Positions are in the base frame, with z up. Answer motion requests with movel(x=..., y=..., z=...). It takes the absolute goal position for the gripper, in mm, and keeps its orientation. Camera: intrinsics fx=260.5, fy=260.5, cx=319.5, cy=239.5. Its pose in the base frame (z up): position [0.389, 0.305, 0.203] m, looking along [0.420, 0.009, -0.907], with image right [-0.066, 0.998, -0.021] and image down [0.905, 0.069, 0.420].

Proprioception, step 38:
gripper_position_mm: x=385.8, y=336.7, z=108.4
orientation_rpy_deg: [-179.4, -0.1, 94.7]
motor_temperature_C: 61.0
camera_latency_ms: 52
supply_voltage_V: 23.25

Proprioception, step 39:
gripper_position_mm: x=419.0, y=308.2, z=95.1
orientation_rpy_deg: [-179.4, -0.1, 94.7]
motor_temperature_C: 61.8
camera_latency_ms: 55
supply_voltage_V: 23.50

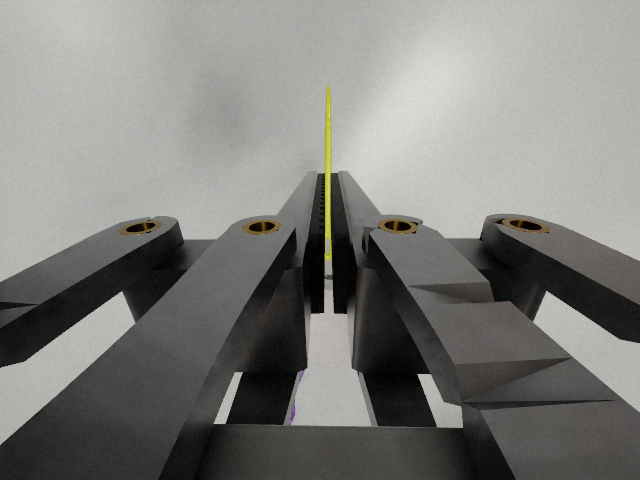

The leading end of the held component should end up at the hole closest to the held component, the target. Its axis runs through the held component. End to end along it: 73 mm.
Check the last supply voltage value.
23.50 V
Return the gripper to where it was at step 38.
movel(x=385.8, y=336.7, z=108.4)
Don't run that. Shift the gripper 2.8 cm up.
movel(x=419.0, y=308.2, z=123.1)
